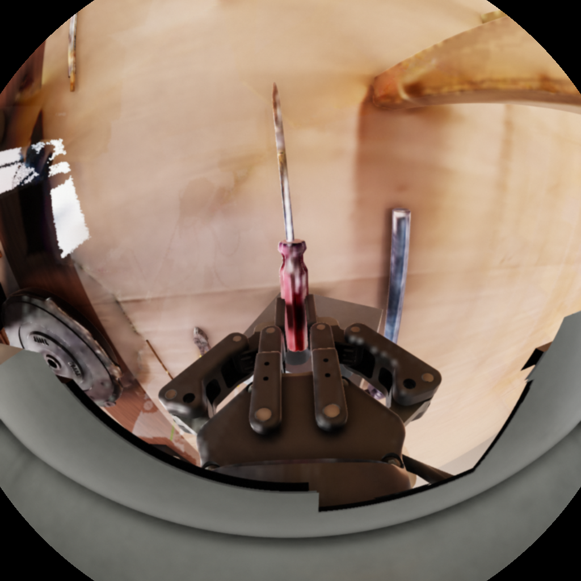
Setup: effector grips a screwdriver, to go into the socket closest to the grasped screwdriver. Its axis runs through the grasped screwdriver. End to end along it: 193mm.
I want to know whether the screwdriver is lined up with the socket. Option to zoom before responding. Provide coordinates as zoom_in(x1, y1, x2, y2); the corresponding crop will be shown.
zoom_in(210, 250, 360, 400)
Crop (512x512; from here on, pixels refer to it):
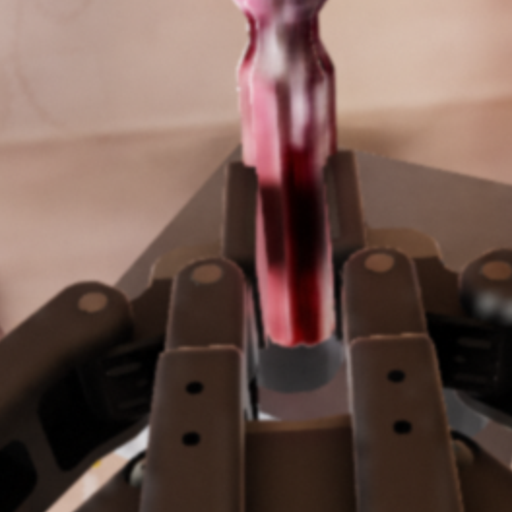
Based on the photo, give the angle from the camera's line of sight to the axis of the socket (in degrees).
41°
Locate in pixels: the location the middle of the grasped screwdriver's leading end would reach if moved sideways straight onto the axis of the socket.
(293, 347)
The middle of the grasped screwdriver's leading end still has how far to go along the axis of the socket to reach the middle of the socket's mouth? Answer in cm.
0.30 cm
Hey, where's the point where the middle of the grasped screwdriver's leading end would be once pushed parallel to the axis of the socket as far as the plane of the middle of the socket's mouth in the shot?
(300, 337)
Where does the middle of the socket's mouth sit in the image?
(293, 355)
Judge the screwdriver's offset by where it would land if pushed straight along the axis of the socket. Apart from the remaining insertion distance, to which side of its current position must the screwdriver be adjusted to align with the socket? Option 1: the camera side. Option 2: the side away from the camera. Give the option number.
1
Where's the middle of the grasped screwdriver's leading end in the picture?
(299, 329)
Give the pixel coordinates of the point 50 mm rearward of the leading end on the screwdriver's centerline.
(287, 132)
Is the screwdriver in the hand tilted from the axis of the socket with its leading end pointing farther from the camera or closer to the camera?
closer
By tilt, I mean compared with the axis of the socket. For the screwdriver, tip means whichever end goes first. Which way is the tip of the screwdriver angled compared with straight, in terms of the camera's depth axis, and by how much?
Toward the camera, 11°
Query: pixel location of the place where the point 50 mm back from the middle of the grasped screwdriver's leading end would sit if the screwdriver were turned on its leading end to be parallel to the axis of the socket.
(286, 155)
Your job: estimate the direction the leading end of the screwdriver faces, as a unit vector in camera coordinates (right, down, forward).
[0.07, 0.92, 0.39]
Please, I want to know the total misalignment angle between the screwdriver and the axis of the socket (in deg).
11°
